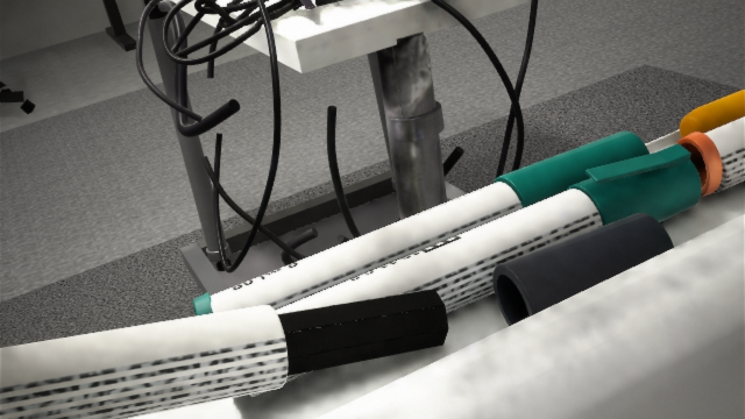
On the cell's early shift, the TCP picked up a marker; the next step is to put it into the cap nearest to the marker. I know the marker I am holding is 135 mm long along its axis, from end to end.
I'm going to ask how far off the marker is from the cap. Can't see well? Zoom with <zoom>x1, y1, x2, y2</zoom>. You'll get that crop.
<zoom>260, 99, 580, 419</zoom>
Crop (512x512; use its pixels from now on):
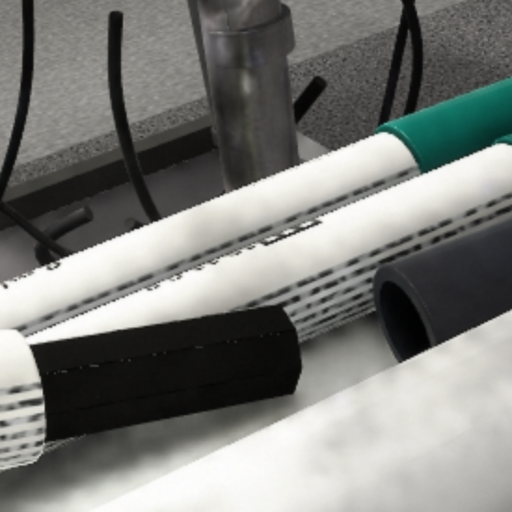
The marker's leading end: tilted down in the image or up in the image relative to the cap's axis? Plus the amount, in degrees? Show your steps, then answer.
Leading end at [278, 349]
30 mm back along its center line: [83, 384]
If it were straight, that would be at [85, 427]
The difference has a component of 39.0 px up in the image
At about 7.37 px/mm, that's 39.0 / 7.37 = 5.3 mm
Its rear end leans asin(5.3 / 30) = 10° that way, so its leading end points down in the image
Answer: down, 10°
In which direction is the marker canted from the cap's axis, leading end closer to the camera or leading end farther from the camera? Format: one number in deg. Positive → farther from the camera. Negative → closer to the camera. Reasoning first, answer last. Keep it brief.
If it were straight, the marker would be seen about 74° from end-on
It's seen about 63° from end-on
Its rear end leans 74 - 63 = 11° closer to the camera, so its leading end points farther from the camera
Answer: 11
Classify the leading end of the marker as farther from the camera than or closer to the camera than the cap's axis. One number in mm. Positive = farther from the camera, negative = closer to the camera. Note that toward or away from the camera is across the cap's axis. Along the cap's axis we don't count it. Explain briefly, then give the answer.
Leading end at [278, 349], cap at [407, 327]
Gap along the axis ≈ 20.5 mm
Pushed straight in, it lands at [402, 298]
Its miss has a component of 7.0 px closer to the camera
Scale that way ≈ 2.43 px/mm
Offset = 7.0 / 2.43 = 2.9 mm
Answer: -2.9
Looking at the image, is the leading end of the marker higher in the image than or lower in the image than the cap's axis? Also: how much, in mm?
higher, 4.2 mm
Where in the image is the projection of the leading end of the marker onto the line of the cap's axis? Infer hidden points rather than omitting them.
[285, 378]
